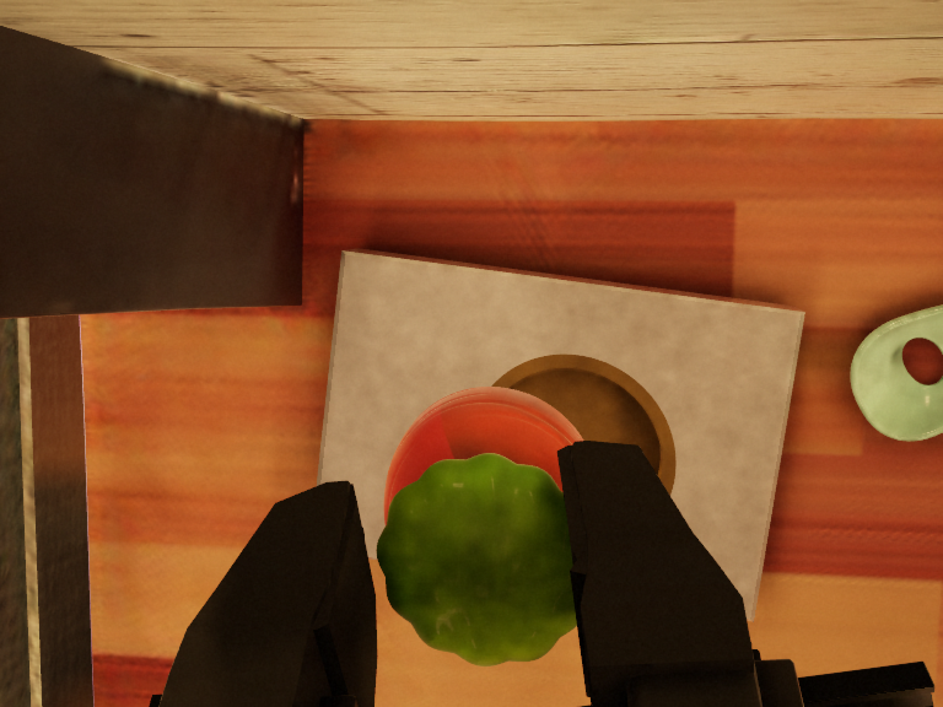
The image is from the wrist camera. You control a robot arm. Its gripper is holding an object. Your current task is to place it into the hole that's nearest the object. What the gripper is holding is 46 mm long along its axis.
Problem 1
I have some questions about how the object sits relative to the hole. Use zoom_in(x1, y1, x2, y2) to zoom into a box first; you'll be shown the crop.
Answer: zoom_in(230, 197, 740, 707)
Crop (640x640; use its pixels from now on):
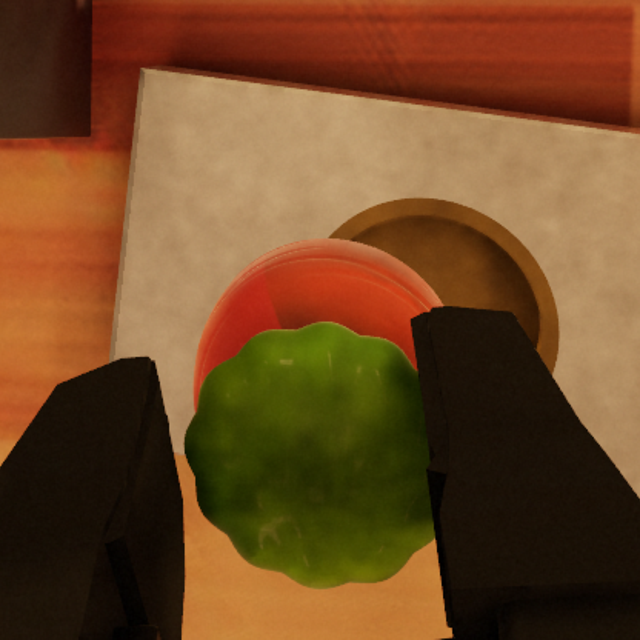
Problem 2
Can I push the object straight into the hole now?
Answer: No. Tilt the object's tail end 5 degrees to the left, pivoting on its leading end. Shift the object 11 mm to the right and 7 mm toward the bottom of the picture. Then push it straight in.
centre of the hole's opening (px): (422, 331)
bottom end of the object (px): (328, 368)
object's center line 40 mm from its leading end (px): (318, 450)
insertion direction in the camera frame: [0.13, -0.12, 0.98]
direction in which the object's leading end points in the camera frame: [0.05, -0.11, 0.99]
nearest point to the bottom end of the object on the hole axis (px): (402, 418)
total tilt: 5 degrees
